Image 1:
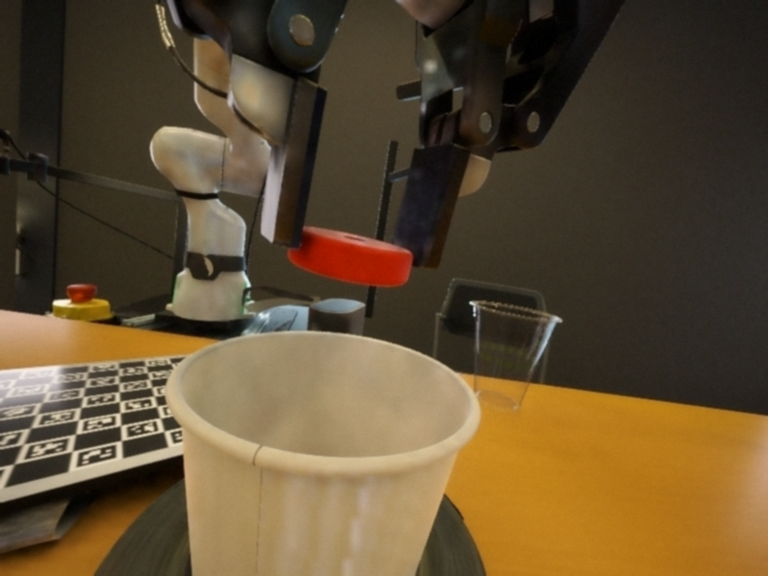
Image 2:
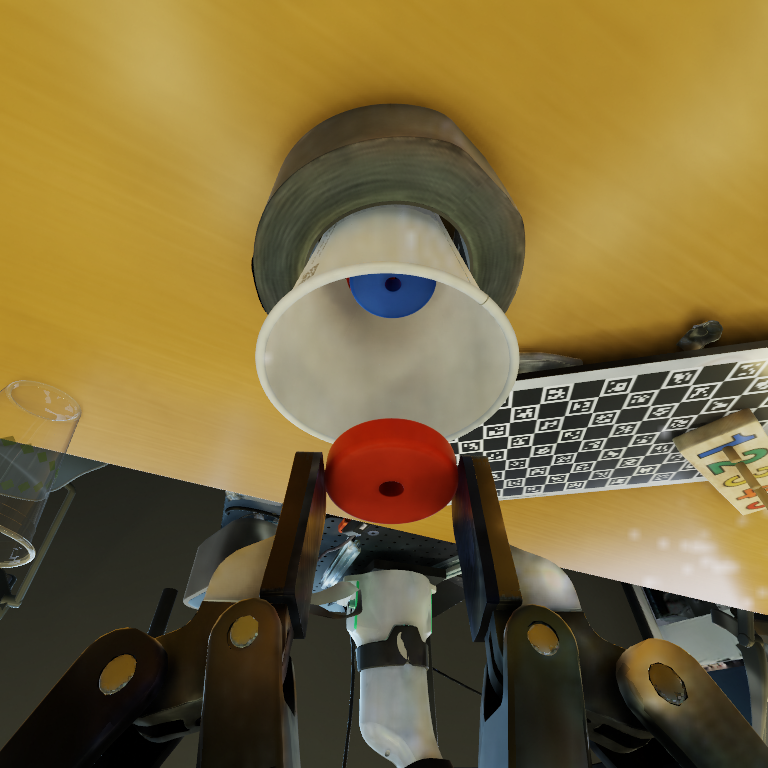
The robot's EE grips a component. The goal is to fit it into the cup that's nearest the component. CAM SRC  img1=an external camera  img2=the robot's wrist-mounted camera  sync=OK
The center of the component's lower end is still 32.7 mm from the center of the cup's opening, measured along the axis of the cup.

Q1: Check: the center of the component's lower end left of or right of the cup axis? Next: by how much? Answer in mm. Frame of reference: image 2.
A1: 0 mm
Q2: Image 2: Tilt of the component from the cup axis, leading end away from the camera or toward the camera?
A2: Away
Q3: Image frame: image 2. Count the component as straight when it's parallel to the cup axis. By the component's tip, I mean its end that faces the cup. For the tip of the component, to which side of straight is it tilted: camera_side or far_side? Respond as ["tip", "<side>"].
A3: ["tip", "far_side"]
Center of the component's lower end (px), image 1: (348, 270)
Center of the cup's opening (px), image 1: (336, 371)
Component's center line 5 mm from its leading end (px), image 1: (351, 254)
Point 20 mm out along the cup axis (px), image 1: (344, 310)
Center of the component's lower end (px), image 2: (391, 461)
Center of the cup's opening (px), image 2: (388, 380)
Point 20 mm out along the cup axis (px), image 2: (389, 425)
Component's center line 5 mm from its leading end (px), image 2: (391, 474)
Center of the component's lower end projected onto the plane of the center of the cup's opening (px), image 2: (389, 381)
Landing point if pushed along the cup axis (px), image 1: (334, 370)
